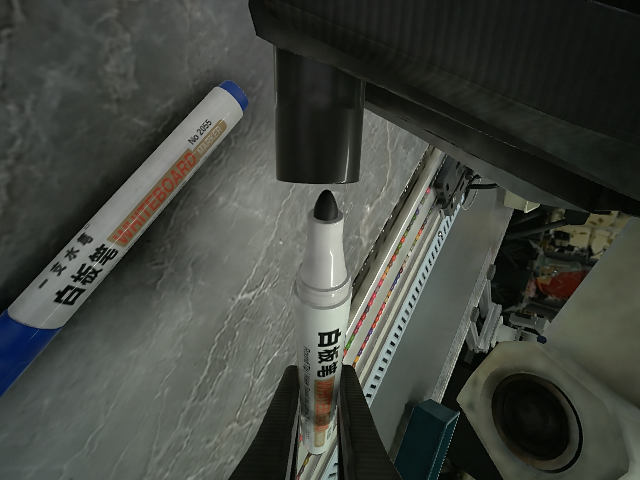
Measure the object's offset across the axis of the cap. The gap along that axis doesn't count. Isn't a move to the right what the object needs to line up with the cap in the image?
No
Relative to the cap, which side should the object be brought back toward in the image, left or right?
Left
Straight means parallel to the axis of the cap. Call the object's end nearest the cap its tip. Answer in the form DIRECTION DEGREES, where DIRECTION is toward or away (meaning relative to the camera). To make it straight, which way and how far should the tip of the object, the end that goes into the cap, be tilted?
away 17
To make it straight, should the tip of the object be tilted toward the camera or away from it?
The tip should be tilted 17° away from the camera.
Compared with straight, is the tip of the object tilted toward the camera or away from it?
The tip is tilted 17° toward the camera.
